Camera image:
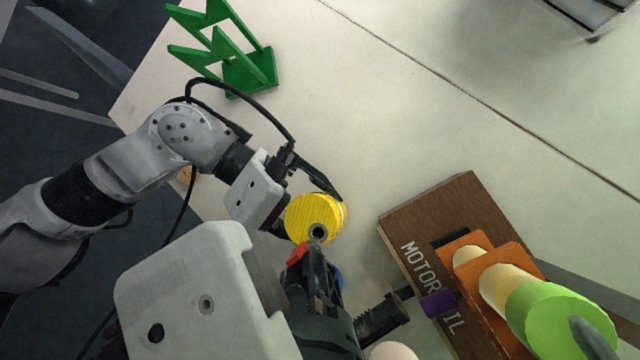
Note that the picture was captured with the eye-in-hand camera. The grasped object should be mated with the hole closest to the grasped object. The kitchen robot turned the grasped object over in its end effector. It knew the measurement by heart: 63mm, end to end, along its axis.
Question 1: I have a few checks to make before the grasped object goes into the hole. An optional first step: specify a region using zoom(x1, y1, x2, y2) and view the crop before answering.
zoom(280, 180, 380, 280)
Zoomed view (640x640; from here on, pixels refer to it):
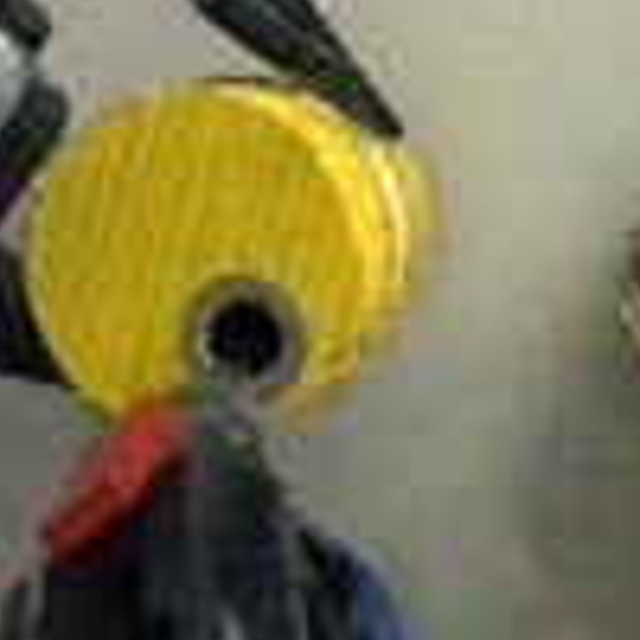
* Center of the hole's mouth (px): [242, 341]
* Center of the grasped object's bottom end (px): [221, 389]
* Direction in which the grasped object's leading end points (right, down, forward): [0.12, -0.12, 0.99]
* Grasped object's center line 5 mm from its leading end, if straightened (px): [213, 396]
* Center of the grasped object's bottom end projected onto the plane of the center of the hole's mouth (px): [227, 385]
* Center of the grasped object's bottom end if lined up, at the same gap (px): [237, 344]

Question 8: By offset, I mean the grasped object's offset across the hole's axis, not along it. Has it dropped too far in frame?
Yes

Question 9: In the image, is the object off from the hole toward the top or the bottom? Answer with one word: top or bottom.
bottom

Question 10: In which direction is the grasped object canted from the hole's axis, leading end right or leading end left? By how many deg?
Hard to tell from this view: probably between 13° left and 36° right. I'd look again from closer, or from another side.

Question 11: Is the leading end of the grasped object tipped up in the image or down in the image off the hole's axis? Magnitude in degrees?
Can't tell exactly from this view: probably between 38° up and 9° down. I'd look again from closer, or from another side.
